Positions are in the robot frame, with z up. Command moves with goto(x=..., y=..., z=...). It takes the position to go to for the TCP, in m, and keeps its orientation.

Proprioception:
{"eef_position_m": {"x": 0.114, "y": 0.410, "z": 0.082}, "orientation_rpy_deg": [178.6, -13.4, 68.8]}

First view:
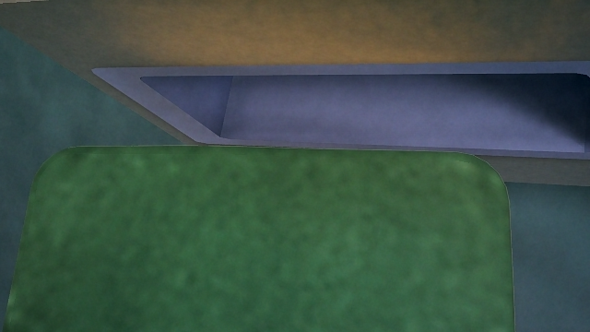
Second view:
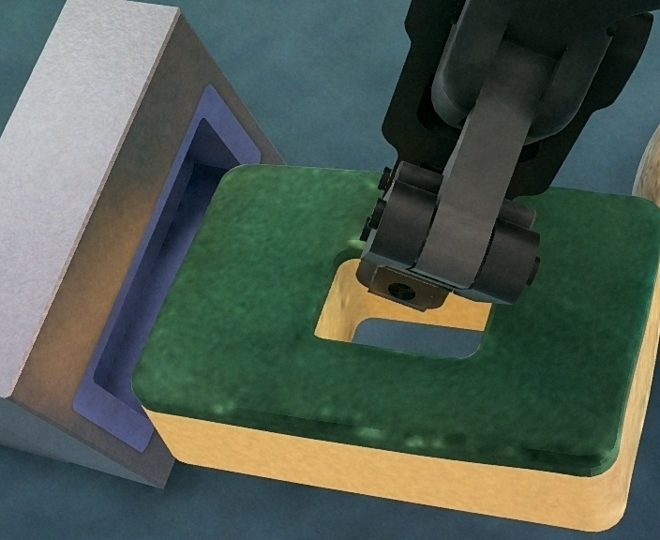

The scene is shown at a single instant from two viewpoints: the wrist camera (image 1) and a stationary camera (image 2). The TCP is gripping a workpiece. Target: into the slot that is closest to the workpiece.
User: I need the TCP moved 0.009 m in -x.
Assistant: goto(x=0.105, y=0.410, z=0.082)
